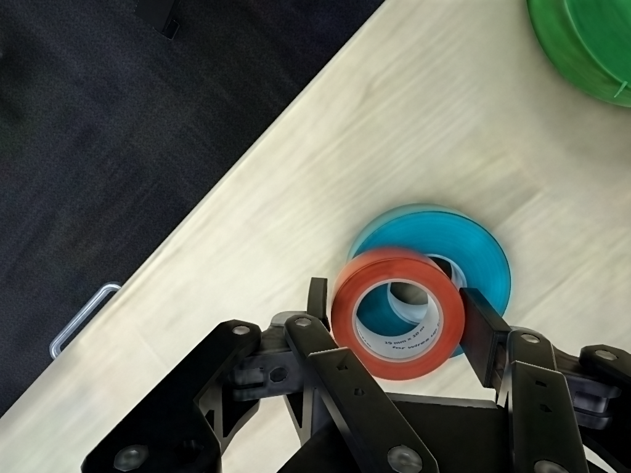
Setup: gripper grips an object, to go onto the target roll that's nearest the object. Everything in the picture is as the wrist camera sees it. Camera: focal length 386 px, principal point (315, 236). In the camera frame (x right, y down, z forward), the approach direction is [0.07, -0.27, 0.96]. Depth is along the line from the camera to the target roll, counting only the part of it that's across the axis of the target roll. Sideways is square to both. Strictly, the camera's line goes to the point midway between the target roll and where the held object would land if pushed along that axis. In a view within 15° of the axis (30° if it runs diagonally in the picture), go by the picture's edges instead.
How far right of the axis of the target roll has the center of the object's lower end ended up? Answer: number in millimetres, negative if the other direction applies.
-16.5

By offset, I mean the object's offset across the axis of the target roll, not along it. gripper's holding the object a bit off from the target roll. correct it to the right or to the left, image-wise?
to the right

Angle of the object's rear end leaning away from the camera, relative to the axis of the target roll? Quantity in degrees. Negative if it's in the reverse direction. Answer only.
-3

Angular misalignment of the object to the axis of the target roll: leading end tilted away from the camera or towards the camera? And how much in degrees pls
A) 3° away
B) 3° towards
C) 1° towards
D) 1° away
A

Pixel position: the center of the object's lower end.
(390, 302)

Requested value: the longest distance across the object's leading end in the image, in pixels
120 px

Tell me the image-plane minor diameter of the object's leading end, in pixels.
110 px

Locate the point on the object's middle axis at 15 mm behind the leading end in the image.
(395, 316)

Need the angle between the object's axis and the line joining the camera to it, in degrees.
23°

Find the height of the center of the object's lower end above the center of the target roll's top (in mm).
1.9 mm

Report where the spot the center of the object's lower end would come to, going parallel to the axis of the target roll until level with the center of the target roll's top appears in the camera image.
(390, 300)

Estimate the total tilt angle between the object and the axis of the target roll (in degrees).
4°
